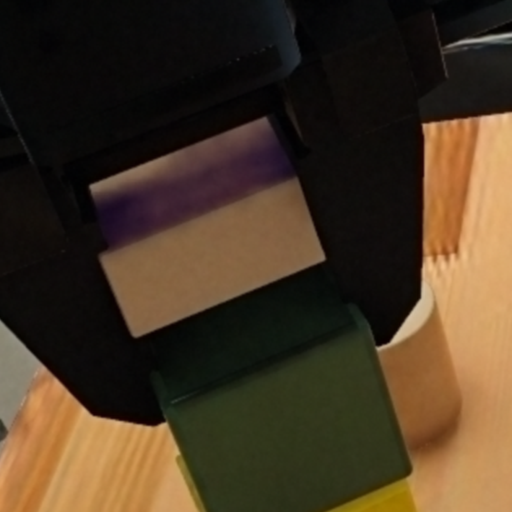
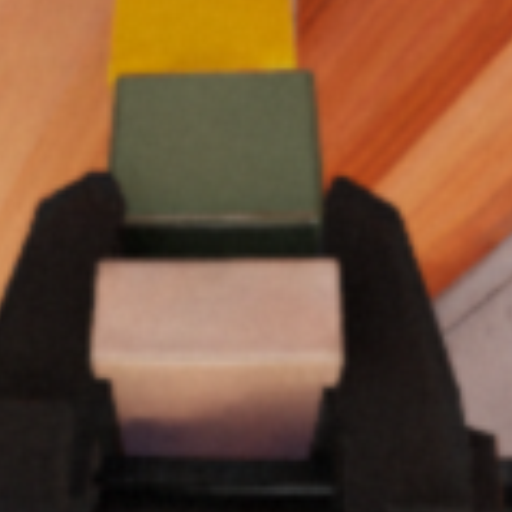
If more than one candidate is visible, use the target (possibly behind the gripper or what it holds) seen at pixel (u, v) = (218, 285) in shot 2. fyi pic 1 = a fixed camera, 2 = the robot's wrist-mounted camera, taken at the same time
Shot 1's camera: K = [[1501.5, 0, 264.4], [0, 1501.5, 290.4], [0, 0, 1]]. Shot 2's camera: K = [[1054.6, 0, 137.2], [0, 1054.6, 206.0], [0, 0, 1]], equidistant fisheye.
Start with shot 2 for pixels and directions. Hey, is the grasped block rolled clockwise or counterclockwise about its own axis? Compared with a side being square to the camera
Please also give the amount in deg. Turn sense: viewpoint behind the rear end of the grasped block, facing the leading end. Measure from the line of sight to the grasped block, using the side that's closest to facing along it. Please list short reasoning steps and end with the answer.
Across its leading end, its midline runs from (109,317) to (330,317)
Square to the camera, that would run from (109,315) to (330,319)
So it's rolled about 2° counterclockwise
=> 2° counterclockwise
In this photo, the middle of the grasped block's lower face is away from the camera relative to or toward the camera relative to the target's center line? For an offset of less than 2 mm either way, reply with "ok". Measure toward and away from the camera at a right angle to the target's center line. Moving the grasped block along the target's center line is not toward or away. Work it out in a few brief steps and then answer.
Shot 2: leading end at (219,318), target at (218,285)
Shot 1: leading end at (213,242), target at (236,308)
Let g be the gap along the axis, d the offset away from shot 2's camera, and s the offset to the right in shot 2
s ≈ 0.3 mm
In shot 2 it looks 4.4 mm out along the axis: 0.82 g + 0.57 d = 4.4
In shot 1 it looks 9.7 mm out along the axis: 0.82 g - 0.58 d + 0.01 s = 9.7
Solving: g = 8.6 mm, d = -4.6 mm
=> Toward
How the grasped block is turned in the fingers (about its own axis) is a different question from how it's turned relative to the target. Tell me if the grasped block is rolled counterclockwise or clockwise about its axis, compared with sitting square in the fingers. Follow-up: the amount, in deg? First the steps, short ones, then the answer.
Across its leading end, its midline runs from (109,317) to (330,317)
Square in the fingers, that would run from (109,315) to (330,319)
So it's rolled about 2° counterclockwise
=> 2° counterclockwise
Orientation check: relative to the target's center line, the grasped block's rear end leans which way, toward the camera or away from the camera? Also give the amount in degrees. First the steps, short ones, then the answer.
If it were straight, the grasped block would be seen about 57° from end-on
It's seen about 59° from end-on
Its rear end leans 59 - 57 = 2° away from the camera, so its leading end points toward the camera
=> 2° away
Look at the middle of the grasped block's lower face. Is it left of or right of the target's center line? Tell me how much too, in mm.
0.3 mm right
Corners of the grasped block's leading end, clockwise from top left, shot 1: (95,229), (283,153), (345,256), (134,343)
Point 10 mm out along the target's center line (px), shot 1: (215,251)
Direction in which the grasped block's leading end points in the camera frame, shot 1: [0.28, 0.75, 0.59]
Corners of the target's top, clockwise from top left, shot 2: (100,224), (328,220), (319,338), (124,340)
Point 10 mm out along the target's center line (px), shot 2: (217,345)
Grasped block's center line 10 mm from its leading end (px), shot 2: (218,383)
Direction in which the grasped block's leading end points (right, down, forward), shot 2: [0.06, -0.79, 0.60]
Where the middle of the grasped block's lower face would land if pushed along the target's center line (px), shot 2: (220,266)
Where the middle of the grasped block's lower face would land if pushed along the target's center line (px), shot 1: (231,289)
